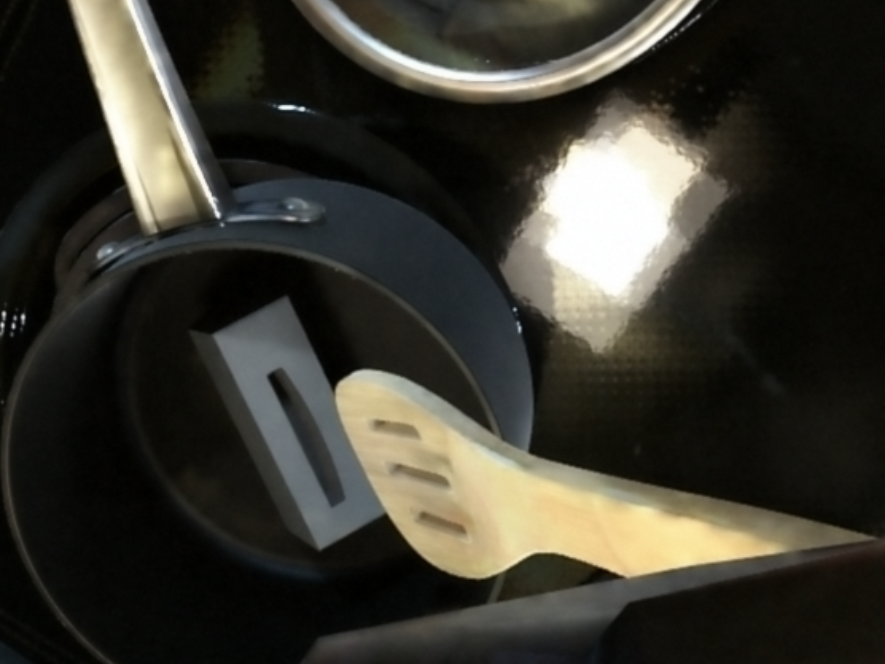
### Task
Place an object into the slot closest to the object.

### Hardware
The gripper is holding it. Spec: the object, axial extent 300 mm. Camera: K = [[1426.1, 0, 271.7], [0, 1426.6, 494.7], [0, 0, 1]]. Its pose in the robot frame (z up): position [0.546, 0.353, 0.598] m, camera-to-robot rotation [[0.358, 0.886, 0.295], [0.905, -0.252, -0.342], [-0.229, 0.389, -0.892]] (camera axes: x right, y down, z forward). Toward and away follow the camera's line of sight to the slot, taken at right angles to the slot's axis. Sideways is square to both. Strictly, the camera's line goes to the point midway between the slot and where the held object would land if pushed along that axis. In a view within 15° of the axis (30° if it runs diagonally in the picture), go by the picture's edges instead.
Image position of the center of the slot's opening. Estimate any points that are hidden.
(309, 436)

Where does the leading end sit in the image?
(366, 455)

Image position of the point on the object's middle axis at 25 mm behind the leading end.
(394, 464)

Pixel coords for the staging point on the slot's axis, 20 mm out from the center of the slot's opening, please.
(326, 443)

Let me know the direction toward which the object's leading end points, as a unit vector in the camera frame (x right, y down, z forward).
[-0.25, -0.13, 0.96]

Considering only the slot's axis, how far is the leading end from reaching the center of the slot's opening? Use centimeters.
10.2 cm

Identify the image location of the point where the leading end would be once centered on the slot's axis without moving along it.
(408, 477)

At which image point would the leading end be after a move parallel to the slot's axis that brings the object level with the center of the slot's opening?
(274, 418)

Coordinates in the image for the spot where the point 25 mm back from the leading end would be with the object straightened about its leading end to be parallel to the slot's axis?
(395, 467)

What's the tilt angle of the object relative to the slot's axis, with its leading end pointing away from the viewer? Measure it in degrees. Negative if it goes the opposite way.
1.0

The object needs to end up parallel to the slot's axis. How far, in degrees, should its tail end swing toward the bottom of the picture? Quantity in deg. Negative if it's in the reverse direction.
1.1

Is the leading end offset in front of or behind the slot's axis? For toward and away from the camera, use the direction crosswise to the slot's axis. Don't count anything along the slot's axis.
in front

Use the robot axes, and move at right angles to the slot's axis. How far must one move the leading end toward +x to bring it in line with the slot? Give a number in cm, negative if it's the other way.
1.1

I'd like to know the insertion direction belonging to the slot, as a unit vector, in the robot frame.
[0.05, -0.52, -0.85]

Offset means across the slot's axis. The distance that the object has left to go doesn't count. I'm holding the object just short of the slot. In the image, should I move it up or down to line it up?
down

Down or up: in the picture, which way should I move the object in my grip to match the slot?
down

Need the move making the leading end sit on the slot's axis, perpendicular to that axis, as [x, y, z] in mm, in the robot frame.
[11.3, 8.2, -4.3]

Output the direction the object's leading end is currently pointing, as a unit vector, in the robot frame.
[0.08, -0.52, -0.85]
